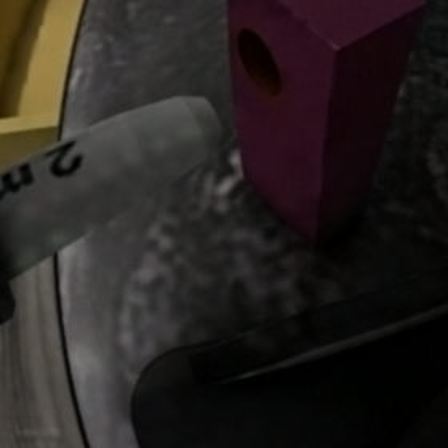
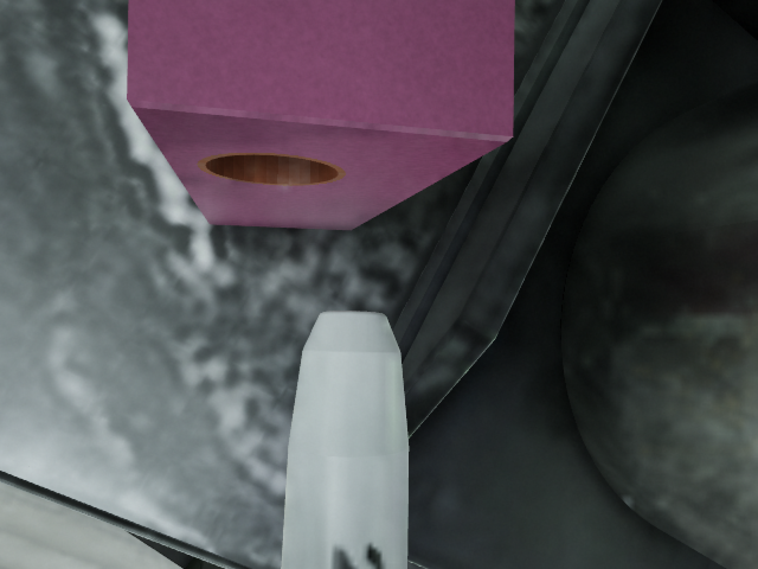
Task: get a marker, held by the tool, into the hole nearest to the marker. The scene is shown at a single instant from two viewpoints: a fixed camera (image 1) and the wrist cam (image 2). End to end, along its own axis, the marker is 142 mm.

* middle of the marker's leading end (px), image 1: (211,117)
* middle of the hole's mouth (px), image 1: (258,63)
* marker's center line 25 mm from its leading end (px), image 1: (119,164)
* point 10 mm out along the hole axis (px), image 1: (229,79)
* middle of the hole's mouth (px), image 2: (273,171)
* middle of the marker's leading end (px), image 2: (352,312)
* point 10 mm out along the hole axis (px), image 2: (272,230)
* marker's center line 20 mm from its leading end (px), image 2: (350,439)
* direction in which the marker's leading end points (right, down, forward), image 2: [0.01, -0.99, 0.12]
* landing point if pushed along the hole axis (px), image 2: (354,168)
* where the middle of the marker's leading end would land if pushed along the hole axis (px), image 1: (285,74)
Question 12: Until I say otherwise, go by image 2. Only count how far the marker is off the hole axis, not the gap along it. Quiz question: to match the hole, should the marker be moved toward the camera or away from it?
Away from it
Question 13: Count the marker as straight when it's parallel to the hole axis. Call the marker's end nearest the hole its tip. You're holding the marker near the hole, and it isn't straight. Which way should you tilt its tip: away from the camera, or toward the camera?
toward
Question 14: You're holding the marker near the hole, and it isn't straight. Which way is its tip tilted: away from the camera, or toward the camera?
away
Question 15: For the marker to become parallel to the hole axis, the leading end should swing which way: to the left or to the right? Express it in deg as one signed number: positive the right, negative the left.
-1
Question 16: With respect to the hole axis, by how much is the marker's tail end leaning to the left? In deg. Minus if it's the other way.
1
